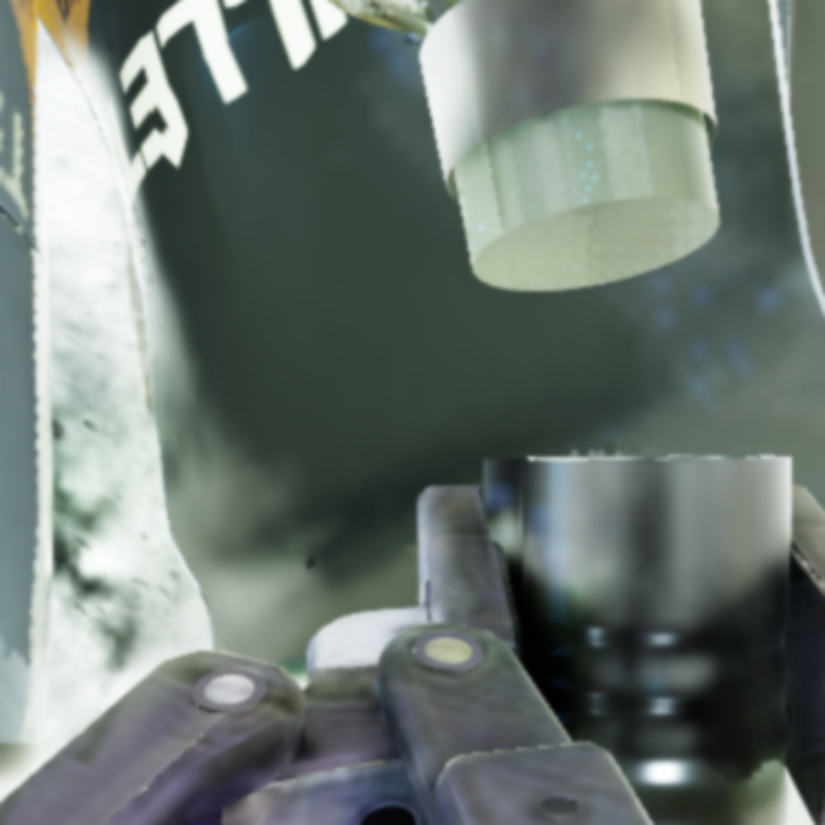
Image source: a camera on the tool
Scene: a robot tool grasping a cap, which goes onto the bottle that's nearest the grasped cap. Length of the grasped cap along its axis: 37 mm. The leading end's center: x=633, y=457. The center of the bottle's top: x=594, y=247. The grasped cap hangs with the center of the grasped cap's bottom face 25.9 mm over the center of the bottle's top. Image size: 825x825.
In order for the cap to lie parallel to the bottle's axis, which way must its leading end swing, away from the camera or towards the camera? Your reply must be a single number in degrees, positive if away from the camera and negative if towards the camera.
+11
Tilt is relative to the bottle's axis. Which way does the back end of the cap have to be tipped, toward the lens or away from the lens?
Toward the lens
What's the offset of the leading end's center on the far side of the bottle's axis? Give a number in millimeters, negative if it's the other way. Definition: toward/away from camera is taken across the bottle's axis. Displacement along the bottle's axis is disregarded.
-8
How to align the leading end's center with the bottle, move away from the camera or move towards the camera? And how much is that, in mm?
8 mm away
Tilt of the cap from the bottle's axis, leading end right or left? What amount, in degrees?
10 degrees right
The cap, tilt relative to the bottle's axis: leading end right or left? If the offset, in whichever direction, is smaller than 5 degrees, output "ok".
Right
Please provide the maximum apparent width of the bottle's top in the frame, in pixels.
251
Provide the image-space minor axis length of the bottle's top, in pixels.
80
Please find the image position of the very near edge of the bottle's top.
x=586, y=204
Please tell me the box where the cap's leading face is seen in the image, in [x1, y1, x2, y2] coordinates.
[484, 456, 789, 459]
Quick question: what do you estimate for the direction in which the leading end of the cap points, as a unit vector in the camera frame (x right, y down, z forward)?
[-0.01, -1.00, -0.04]
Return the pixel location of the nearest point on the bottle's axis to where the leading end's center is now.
x=633, y=471
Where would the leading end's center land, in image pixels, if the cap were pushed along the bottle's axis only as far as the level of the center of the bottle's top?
x=593, y=223
